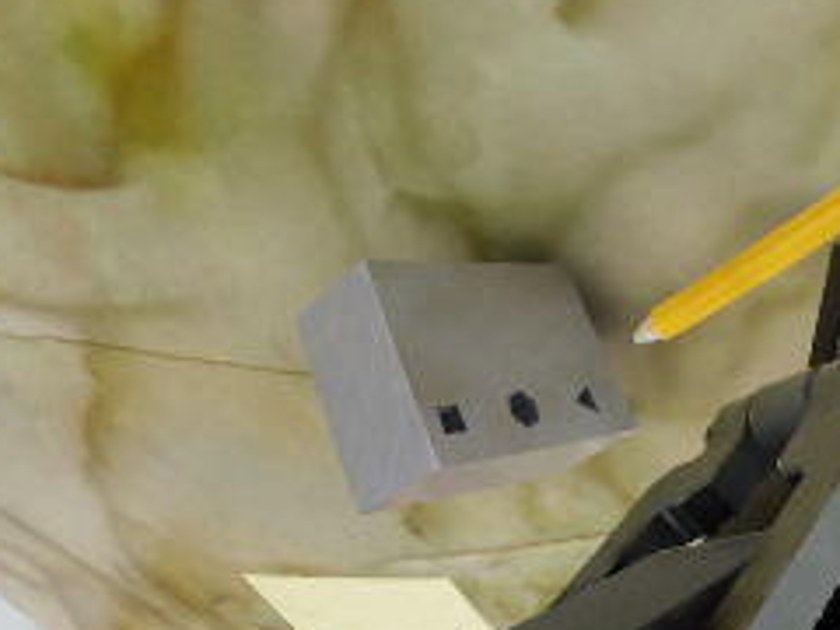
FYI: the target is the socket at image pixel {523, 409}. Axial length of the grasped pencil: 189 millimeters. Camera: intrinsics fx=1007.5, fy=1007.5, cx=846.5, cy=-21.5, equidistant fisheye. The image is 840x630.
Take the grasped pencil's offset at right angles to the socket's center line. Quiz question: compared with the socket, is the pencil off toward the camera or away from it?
Away from it

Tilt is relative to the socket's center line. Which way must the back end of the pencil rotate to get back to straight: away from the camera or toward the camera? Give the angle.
Away from the camera, 8°

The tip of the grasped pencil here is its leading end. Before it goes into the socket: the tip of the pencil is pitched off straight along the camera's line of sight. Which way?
Away from the lens
